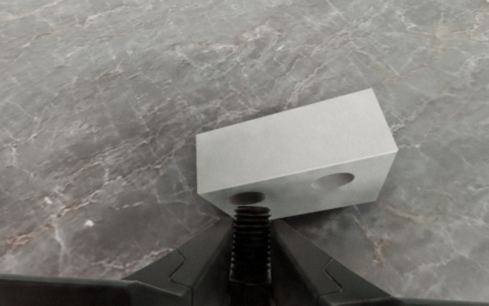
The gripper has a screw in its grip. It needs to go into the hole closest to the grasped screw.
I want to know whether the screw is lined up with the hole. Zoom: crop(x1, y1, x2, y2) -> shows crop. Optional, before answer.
crop(180, 106, 380, 306)
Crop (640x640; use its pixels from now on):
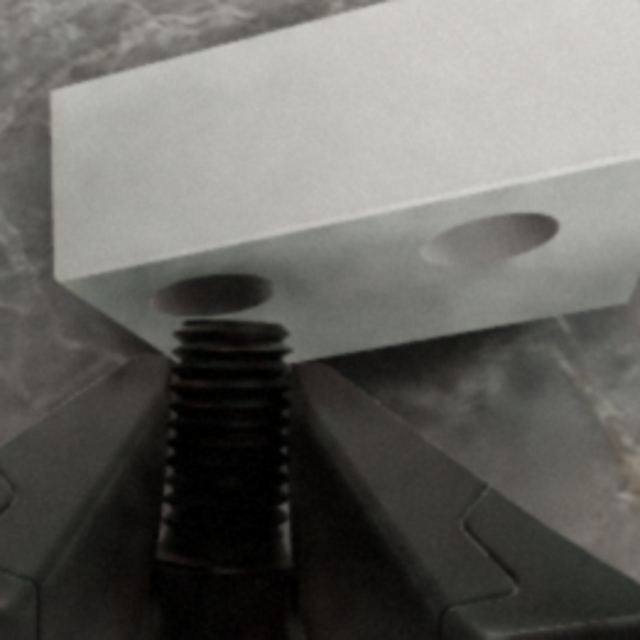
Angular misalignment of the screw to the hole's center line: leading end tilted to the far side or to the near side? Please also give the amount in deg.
near side, 13°
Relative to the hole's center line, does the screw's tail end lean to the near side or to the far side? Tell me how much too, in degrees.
far side, 13°
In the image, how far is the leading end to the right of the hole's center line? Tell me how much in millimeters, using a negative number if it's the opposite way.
2
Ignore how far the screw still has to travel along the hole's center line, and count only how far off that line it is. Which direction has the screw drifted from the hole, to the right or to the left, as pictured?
It has drifted to the right.
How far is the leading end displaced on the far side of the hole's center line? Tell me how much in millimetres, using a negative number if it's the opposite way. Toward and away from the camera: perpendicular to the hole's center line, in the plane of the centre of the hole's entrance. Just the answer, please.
-5
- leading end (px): (232, 322)
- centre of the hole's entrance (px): (213, 296)
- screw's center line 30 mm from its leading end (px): (220, 603)
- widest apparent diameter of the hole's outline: 127 px
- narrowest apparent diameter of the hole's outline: 41 px
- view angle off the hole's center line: 71°
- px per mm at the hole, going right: 8.0
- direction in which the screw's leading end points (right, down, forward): [0.05, -0.97, 0.26]
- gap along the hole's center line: 5 mm
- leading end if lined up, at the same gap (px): (218, 336)
